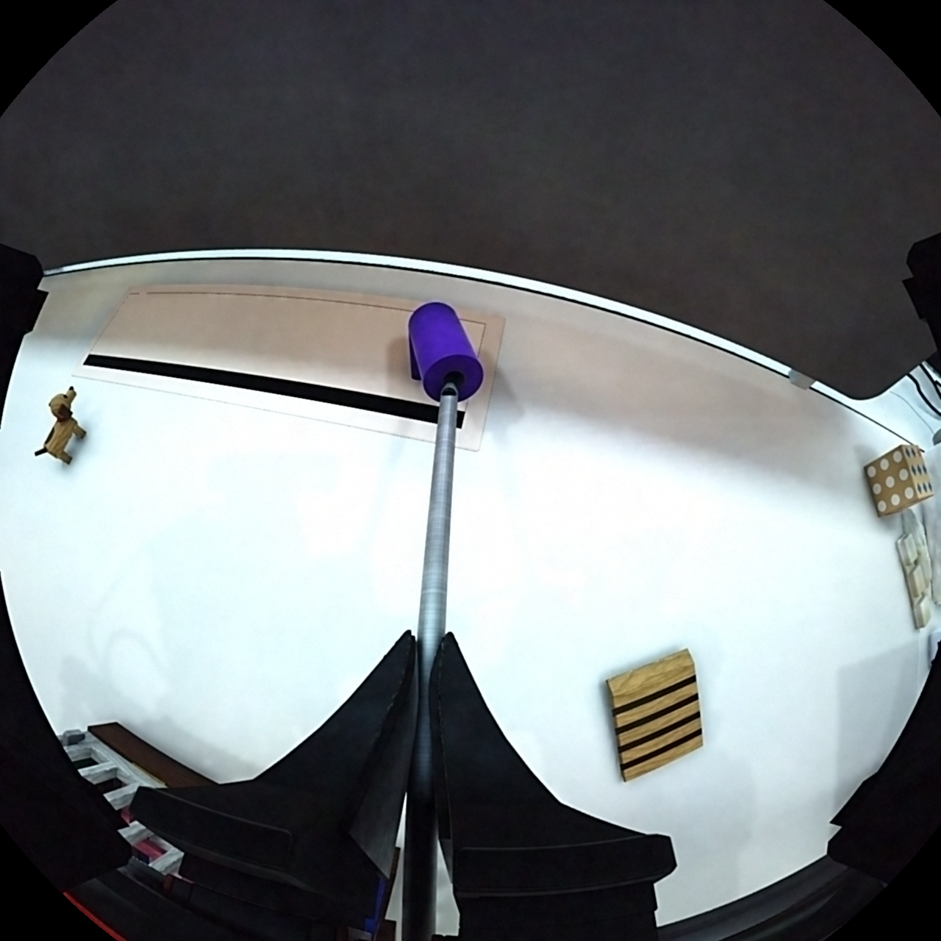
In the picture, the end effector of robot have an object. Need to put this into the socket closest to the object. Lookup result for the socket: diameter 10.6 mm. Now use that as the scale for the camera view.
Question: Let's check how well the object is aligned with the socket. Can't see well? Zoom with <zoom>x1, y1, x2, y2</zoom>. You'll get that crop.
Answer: <zoom>400, 340, 500, 440</zoom>
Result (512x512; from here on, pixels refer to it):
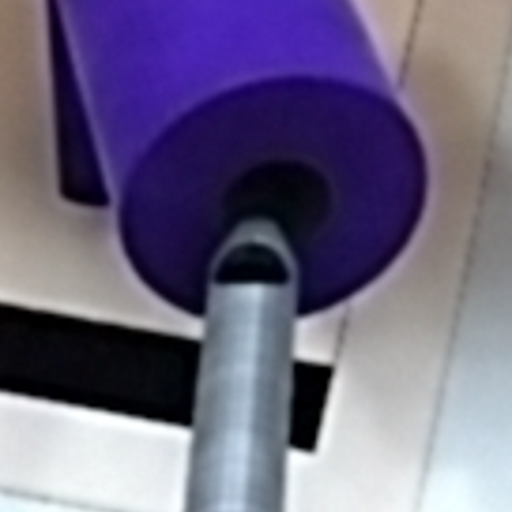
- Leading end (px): (258, 235)
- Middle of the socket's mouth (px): (276, 205)
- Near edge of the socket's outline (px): (261, 163)
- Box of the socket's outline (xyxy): [220, 159, 332, 250]
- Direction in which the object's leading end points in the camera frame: [0.01, -0.72, 0.69]
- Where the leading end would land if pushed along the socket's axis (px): (255, 228)

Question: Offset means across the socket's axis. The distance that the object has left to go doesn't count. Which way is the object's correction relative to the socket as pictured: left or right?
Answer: Right

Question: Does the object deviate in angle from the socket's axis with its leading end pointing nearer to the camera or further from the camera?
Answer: Further

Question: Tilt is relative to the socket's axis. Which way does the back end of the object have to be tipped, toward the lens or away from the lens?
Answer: Away from the lens

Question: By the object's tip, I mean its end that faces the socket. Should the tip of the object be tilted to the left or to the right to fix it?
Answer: The tip should be tilted to the left.

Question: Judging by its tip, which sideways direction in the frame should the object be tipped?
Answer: Left

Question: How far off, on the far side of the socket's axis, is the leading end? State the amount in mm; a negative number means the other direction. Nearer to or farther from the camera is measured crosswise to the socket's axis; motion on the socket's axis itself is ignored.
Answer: 1.7

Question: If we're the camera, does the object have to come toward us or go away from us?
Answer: toward us
